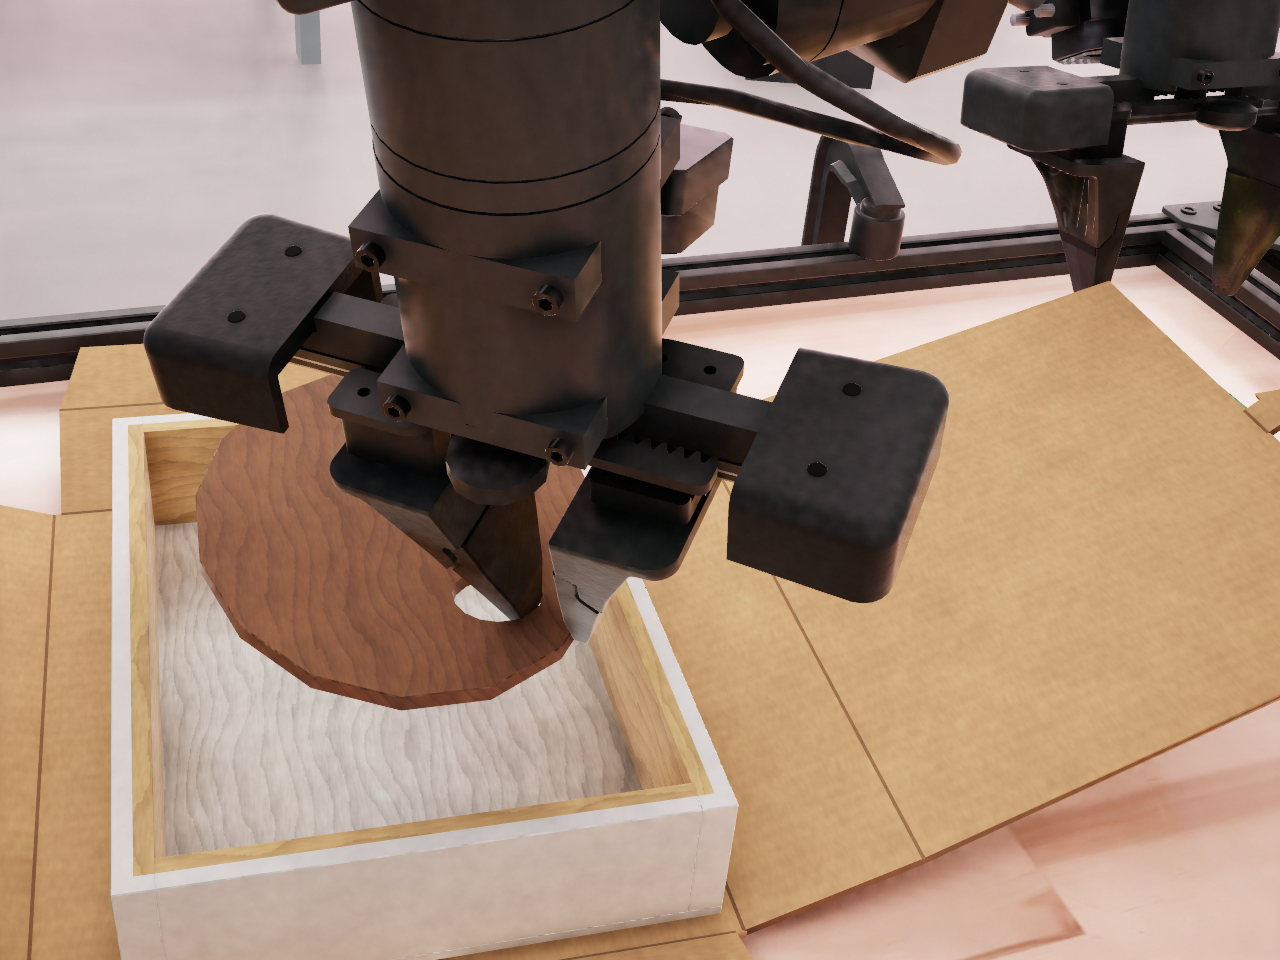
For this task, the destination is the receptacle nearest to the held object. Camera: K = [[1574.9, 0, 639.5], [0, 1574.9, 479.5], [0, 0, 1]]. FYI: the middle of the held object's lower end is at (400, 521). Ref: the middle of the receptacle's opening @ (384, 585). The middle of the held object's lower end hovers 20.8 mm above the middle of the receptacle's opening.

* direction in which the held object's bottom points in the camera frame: [-0.08, 0.83, 0.55]
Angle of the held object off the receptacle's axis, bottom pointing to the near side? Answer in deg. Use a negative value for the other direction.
1
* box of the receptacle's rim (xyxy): [142, 402, 692, 859]
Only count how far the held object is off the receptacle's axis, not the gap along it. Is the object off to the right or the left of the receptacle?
It's off to the right.
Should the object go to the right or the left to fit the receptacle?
It should go to the left.
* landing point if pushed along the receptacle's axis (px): (401, 578)
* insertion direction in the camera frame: [-0.08, 0.82, 0.56]
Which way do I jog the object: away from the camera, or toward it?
toward
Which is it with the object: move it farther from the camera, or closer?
Move it closer to the camera, 3.6 mm.
